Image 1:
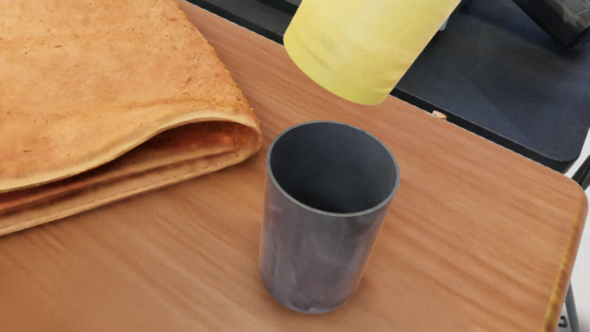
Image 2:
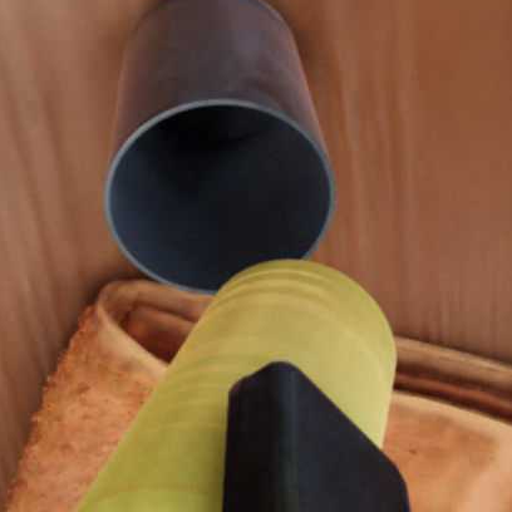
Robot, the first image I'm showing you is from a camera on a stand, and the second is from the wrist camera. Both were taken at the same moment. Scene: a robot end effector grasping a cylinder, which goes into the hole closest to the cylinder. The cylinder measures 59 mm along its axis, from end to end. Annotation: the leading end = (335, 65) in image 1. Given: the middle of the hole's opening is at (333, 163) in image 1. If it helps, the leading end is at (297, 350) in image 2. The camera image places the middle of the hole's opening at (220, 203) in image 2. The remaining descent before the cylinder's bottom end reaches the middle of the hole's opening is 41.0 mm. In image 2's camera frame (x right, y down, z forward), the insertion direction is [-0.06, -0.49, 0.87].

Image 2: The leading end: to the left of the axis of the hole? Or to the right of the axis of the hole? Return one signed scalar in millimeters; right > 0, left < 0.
+9.9

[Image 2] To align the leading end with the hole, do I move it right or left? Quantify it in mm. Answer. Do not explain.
Left, 9.9 mm

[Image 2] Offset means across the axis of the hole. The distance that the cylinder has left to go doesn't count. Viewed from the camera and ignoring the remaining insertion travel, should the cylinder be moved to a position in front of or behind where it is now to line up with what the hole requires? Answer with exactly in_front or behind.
in_front

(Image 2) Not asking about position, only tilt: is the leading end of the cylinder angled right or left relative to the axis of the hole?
Right

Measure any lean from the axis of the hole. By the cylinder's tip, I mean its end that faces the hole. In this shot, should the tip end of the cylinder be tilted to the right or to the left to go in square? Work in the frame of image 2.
It should be tilted to the left.

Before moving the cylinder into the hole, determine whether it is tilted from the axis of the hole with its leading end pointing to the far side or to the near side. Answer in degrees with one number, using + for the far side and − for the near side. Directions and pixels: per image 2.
+16

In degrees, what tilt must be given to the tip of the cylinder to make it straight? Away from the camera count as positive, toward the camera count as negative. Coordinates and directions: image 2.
-16°
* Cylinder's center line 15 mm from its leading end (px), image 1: (369, 13)
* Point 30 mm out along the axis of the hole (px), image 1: (351, 87)
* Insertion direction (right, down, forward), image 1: [-0.10, 0.70, 0.70]
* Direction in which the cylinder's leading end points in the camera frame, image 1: [-0.47, 0.67, 0.58]
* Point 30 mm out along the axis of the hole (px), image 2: (227, 305)
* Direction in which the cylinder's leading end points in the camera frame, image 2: [0.24, -0.26, 0.93]
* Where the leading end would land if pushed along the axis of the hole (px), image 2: (273, 202)
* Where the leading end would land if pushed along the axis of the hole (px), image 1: (313, 178)

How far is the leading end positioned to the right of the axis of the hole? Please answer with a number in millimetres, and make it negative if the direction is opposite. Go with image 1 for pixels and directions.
-5.2

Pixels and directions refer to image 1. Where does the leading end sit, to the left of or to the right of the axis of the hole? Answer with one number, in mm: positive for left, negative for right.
+5.2
